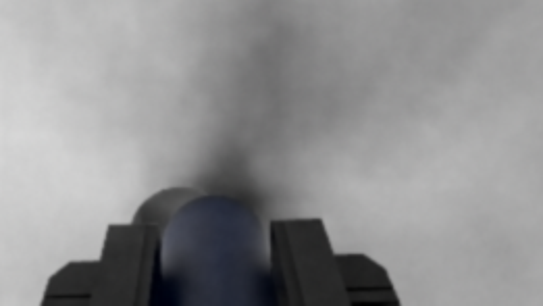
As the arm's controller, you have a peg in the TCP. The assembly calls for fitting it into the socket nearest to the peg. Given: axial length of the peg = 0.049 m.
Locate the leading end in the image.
(214, 246)

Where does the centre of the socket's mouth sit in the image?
(182, 239)

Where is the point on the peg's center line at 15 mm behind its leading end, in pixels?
(216, 279)

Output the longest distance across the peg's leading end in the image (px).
105

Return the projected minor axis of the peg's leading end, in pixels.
103

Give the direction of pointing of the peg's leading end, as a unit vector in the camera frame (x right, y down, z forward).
[0.03, -0.04, 1.00]

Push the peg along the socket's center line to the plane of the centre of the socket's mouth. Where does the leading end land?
(216, 238)

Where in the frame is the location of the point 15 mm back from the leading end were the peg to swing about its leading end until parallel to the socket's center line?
(208, 282)

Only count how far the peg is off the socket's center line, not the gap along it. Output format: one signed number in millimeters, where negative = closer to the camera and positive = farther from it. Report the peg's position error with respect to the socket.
-1

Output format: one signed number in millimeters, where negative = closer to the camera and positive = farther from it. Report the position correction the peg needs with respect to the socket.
1

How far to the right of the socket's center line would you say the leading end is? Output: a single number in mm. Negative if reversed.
+5

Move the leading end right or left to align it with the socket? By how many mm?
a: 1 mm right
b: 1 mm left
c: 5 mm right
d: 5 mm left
d

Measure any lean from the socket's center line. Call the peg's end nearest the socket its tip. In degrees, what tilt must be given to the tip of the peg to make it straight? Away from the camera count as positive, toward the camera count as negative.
-3°

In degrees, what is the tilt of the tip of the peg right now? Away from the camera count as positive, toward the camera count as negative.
+3°
